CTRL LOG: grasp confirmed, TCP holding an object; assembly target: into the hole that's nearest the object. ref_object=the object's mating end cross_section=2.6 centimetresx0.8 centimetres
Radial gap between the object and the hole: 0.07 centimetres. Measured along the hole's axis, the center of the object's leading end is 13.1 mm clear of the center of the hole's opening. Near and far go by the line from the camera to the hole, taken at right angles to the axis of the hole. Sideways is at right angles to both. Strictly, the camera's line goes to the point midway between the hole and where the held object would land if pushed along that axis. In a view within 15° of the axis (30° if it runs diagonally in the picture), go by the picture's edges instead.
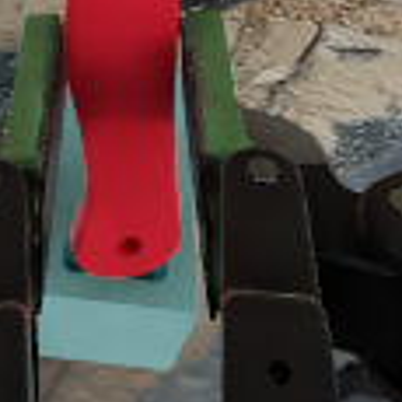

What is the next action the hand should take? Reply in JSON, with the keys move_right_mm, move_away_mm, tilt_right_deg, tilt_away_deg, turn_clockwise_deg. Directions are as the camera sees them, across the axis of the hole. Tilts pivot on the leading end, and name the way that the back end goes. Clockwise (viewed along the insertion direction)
{"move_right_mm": -3.3, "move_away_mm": 6.3, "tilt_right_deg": 13, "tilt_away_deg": 1, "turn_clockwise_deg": 9}

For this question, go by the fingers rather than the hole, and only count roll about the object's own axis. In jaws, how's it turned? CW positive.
-6.9°

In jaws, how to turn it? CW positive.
+6.9°

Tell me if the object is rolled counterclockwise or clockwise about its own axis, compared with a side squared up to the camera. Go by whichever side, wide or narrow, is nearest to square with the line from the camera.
counterclockwise

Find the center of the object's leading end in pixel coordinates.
x=127, y=263

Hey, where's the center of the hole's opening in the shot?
x=115, y=256

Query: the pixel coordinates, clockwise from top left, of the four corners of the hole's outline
x=65, y=230, x=166, y=243, x=167, y=283, x=62, y=270

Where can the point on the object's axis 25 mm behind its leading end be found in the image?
x=125, y=201

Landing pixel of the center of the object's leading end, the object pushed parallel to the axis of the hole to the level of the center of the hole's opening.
x=117, y=288
